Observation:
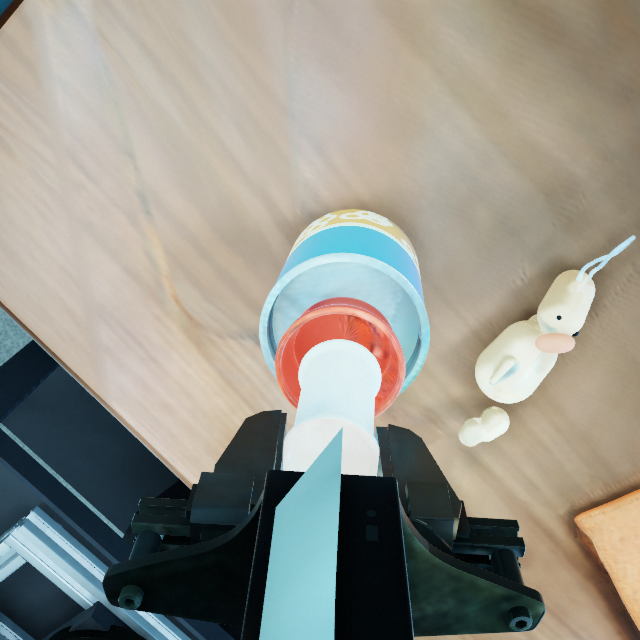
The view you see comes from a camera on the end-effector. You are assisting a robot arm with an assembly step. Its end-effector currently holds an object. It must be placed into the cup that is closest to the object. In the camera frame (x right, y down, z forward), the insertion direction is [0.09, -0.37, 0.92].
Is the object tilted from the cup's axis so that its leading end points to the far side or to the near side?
near side

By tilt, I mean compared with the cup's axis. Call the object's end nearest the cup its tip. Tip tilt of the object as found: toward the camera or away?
As found, the tip is tilted 4° toward the camera.

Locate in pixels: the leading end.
(339, 375)

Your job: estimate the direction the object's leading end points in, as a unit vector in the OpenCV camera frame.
[0.08, -0.43, 0.90]

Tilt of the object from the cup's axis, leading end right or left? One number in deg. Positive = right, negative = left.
-1

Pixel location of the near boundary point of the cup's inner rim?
(347, 314)

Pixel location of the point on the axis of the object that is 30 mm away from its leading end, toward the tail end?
(334, 423)

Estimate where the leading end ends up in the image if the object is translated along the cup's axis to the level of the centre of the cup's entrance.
(340, 369)

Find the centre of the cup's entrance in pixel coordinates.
(339, 369)

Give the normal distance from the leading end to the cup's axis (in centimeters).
0.1 cm
